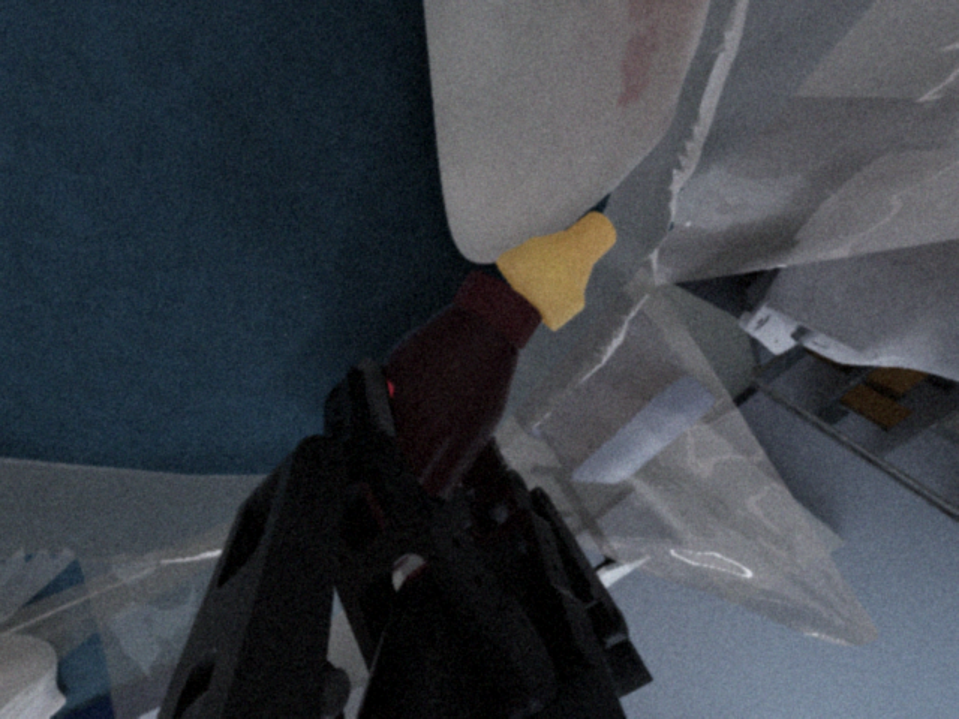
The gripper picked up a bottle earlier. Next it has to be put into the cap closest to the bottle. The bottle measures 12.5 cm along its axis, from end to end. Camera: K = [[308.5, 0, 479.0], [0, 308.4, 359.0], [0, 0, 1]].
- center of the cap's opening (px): (524, 295)
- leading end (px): (506, 296)
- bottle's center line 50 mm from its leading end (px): (442, 392)
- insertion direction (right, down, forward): [0.76, -0.64, -0.14]
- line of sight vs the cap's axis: 84.3°
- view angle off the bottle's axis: 78.3°
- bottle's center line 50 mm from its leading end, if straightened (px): (422, 369)
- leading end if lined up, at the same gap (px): (512, 305)
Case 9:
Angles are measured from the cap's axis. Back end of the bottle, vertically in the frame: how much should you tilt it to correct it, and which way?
15.3°, up
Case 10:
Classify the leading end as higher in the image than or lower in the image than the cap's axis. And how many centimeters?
higher, 0.48 cm
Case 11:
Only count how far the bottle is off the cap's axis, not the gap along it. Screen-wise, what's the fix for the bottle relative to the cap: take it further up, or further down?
Take it further down on the screen.
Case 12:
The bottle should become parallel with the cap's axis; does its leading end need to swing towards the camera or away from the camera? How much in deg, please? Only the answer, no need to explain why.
towards, 8.7°
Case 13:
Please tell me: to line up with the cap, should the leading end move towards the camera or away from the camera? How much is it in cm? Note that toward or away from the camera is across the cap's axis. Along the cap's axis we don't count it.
Hard to tell from this view: somewhere between 0.30 cm away and 3.00 cm away. I'd look again from closer, or from another side.
